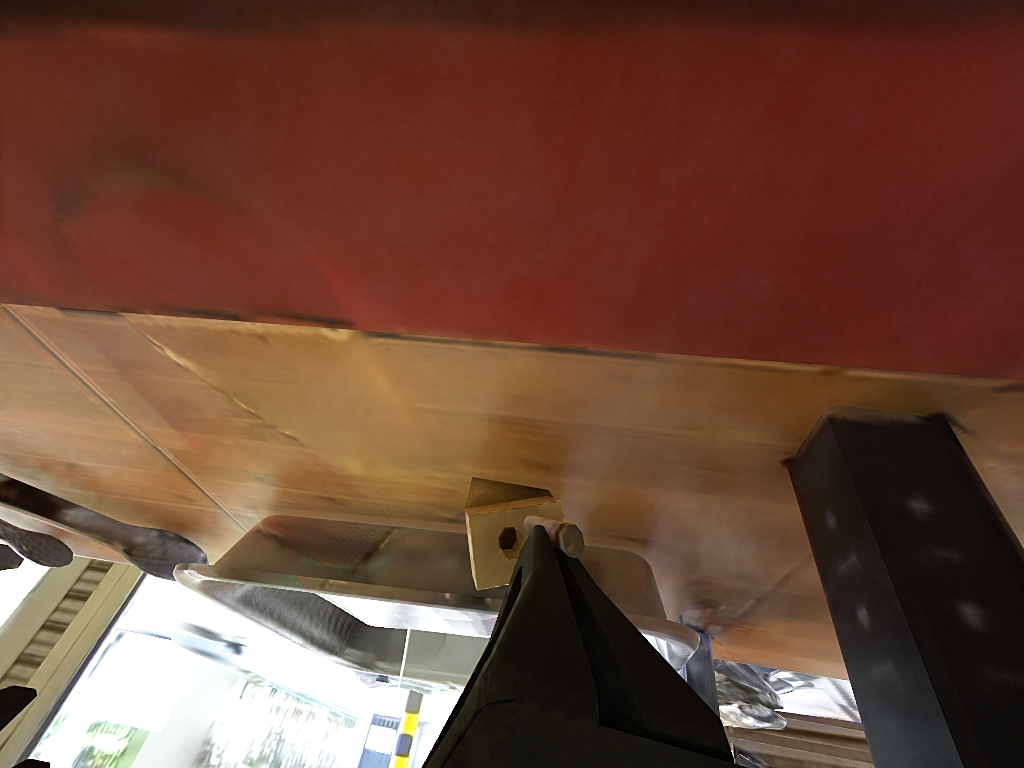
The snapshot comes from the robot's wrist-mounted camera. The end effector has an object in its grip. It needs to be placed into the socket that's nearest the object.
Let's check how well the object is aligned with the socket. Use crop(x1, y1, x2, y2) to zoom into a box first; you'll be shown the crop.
crop(470, 460, 600, 590)
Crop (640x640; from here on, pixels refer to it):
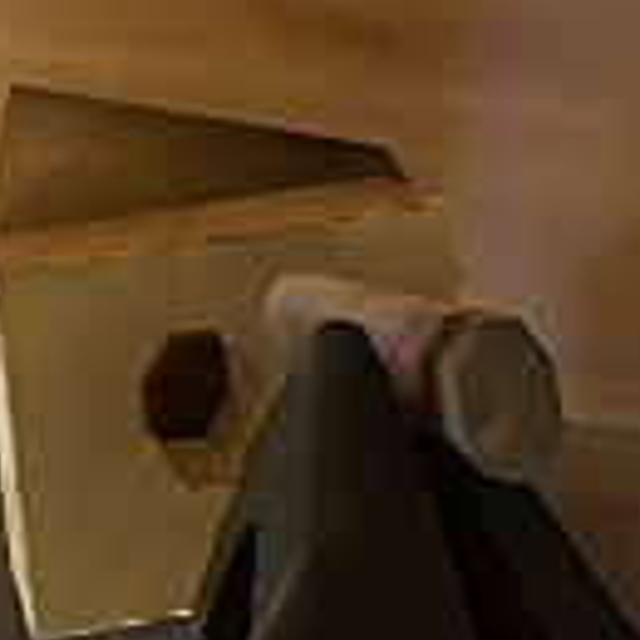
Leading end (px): (298, 331)
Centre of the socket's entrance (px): (205, 408)
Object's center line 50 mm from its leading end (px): (513, 399)
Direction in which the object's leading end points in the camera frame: [-0.22, 0.22, 0.95]
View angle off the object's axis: 15°
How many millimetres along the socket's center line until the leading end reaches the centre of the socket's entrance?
Hard to tell from nearly end-on: roughly 19 to 43 mm. A side view would help.
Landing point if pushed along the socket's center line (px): (222, 272)
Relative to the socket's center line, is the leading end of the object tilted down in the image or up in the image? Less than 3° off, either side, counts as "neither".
Down
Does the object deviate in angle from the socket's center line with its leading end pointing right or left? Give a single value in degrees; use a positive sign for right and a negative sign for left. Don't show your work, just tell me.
-3
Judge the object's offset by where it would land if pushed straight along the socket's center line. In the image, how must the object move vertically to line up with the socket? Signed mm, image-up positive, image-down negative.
-12.6 mm
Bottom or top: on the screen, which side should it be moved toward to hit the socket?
bottom
